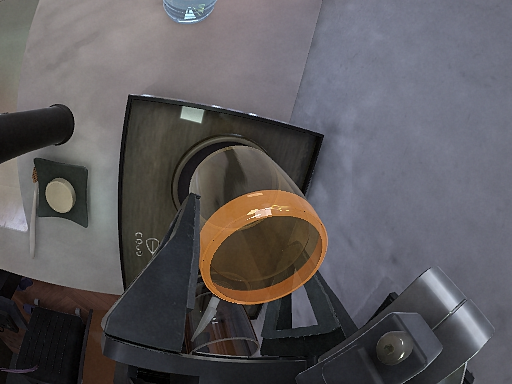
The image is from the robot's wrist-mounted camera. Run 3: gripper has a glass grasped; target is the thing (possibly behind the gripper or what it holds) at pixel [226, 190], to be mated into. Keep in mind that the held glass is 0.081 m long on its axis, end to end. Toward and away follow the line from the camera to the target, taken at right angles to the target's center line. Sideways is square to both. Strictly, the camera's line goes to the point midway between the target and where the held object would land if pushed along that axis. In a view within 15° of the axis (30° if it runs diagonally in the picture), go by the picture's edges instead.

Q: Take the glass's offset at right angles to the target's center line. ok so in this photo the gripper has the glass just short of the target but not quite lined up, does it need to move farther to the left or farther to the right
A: farther to the left

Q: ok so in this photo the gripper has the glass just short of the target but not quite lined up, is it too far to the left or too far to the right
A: too far to the right

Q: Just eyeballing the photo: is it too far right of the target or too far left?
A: It's too far right.

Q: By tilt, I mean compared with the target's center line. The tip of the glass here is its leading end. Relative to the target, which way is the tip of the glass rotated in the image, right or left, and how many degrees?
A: Right, 3 degrees

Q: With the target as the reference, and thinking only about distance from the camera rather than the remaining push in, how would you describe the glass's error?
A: Closer to the camera than the target

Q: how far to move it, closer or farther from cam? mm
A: farther, 4.4 mm
